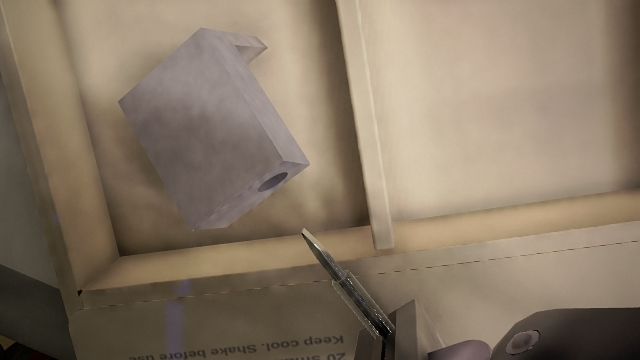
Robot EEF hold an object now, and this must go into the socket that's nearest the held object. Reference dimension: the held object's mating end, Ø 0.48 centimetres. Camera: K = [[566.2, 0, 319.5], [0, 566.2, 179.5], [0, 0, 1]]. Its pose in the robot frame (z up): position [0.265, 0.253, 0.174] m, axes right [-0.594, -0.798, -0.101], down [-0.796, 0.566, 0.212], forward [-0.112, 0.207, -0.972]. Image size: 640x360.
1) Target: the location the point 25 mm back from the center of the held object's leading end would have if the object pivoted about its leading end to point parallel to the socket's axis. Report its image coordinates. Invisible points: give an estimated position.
(369, 338)
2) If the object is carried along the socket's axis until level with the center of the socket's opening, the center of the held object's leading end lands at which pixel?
(272, 182)
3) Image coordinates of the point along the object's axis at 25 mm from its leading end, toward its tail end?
(373, 318)
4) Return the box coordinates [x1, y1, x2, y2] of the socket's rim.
[257, 172, 287, 191]
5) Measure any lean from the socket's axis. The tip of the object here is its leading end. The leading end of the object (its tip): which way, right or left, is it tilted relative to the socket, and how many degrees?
Left, 7°
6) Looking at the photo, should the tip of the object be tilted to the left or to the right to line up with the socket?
To the right.
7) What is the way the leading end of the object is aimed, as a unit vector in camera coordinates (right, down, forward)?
[-0.60, -0.77, -0.22]
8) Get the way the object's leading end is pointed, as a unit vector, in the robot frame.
[0.99, -0.01, 0.11]
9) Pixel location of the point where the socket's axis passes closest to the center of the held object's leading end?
(302, 230)
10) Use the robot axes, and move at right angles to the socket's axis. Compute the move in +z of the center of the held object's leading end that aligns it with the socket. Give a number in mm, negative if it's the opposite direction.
0.0
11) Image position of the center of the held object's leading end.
(302, 230)
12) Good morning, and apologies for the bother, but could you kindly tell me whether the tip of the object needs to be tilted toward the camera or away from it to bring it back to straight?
Away
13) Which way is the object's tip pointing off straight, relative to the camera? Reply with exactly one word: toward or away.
toward
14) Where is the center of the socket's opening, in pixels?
(272, 182)
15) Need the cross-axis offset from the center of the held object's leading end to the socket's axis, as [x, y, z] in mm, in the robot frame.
[0.0, 0.0, 0.0]
